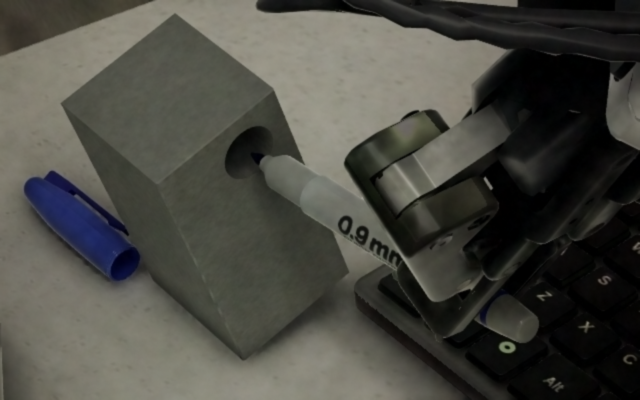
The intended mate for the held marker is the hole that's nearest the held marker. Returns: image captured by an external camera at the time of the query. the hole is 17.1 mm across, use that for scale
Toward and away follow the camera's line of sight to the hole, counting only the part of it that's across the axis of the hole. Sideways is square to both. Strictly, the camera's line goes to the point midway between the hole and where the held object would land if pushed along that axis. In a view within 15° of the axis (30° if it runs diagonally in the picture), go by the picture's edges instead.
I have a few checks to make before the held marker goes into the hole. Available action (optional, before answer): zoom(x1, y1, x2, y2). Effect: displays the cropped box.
zoom(220, 70, 380, 230)
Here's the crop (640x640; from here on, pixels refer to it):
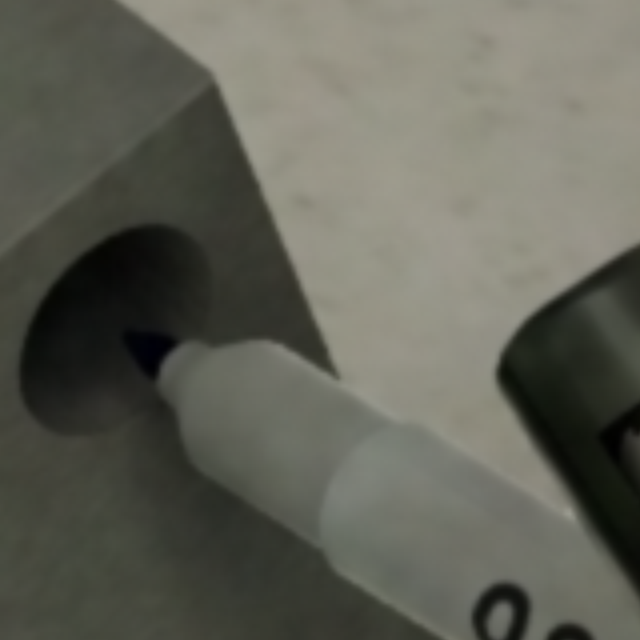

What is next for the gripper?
Tilt the held marker's rear end 4 deg toward the bottom of the picture and 5 deg to the far side, pivoting on its leading end. Then slide it straight in.
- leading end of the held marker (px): (125, 334)
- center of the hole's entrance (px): (116, 331)
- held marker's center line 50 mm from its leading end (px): (571, 619)
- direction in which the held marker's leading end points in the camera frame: [-0.62, -0.39, 0.68]
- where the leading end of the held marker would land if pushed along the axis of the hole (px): (116, 327)
